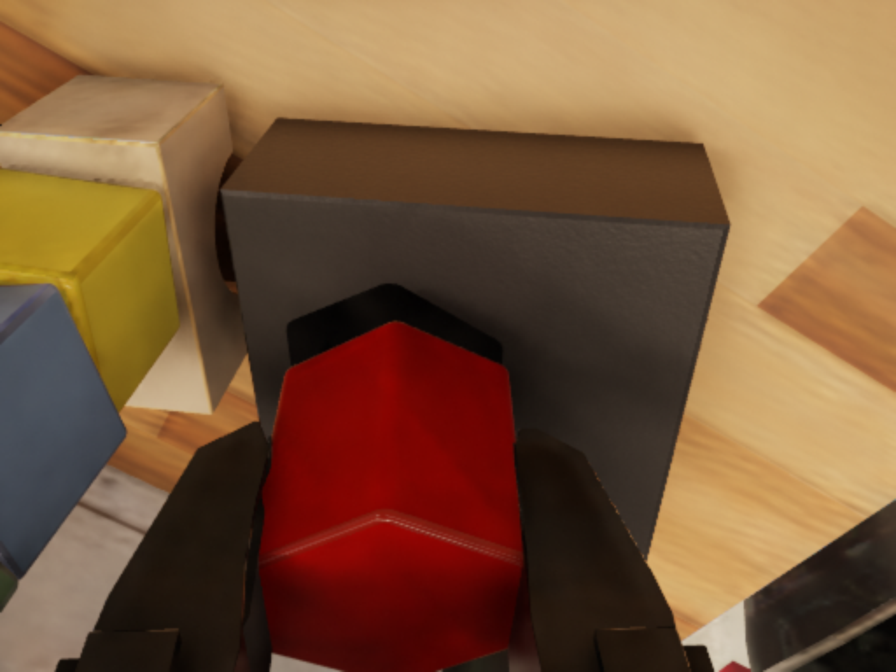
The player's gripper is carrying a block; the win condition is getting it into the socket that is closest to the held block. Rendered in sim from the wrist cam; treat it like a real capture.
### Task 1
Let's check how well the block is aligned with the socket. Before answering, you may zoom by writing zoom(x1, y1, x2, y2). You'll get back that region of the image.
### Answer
zoom(70, 132, 610, 672)
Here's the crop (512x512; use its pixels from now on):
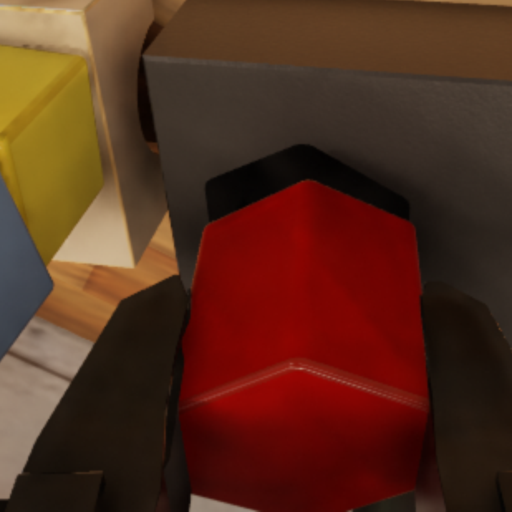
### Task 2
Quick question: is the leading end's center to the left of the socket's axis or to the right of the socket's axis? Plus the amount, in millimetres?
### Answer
2 mm right
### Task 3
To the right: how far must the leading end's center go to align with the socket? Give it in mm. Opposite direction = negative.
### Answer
-2
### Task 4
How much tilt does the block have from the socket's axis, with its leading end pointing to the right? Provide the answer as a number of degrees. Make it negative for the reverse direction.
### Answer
-10
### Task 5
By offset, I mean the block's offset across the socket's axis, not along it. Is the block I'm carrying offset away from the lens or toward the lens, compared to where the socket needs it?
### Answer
It's offset toward the lens.
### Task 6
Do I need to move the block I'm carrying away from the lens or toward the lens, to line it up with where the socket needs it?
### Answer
I need to move it away from the lens.
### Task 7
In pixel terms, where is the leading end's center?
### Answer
(311, 265)
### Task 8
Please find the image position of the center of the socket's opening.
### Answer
(307, 237)
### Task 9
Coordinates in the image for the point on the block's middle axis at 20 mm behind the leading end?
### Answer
(311, 350)
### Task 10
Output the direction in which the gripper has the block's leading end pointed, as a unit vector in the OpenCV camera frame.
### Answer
[-0.05, -0.64, 0.77]
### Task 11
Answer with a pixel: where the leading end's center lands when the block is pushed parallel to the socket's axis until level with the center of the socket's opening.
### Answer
(319, 235)
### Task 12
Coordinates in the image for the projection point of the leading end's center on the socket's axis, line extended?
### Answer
(299, 267)
